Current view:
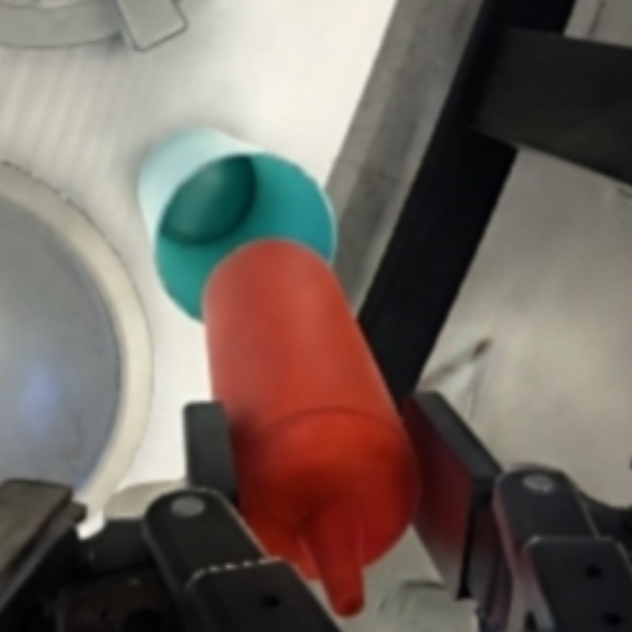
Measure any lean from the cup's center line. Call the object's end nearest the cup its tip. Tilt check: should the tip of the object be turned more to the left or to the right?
left

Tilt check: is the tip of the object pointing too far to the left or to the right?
right

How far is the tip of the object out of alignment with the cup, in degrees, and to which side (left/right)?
8 degrees, right

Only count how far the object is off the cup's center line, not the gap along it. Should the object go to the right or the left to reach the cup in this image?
The left

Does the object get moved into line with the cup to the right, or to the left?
left

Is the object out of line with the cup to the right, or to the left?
right

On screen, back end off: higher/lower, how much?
Lower, 4°

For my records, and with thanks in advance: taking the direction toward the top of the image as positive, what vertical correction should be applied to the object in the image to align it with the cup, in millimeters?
+11 mm
